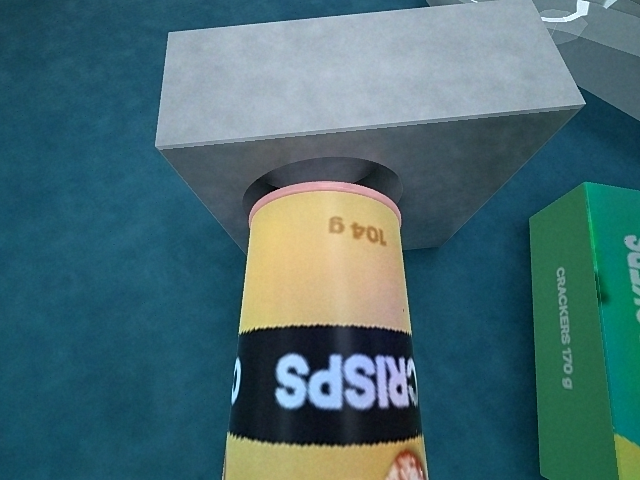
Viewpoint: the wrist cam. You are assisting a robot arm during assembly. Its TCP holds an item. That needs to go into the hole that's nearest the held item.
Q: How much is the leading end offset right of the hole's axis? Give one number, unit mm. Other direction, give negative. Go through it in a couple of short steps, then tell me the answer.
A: Leading end at (324, 224), hole at (323, 205)
Gap along the axis ≈ 7.2 mm
Pushed straight in, it lands at (323, 208)
Its miss has a component of 0.4 px left
Scale that way ≈ 2.44 px/mm
Offset = 0.4 / 2.44 = 0.2 mm
Answer: -0.2

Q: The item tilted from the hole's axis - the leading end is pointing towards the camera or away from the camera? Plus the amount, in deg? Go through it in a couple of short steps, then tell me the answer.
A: If it were straight, the item would be seen about 66° from end-on
It's seen about 62° from end-on
Its rear end leans 66 - 62 = 4° towards the camera, so its leading end points away from the camera
Answer: away, 4°

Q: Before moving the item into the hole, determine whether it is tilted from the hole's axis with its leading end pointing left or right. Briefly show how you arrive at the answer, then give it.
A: Leading end at (324, 224)
50 mm back along its center line: (324, 355)
If it were straight, that would be at (338, 354)
The difference has a component of 13.9 px left
At about 2.91 px/mm, that's 13.9 / 2.91 = 4.8 mm
Its rear end leans asin(4.8 / 50) = 6° that way, so its leading end points right
Answer: right
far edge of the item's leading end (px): (327, 252)
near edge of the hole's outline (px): (317, 157)
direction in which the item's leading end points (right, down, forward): [0.01, -0.91, 0.42]
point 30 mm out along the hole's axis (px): (330, 276)
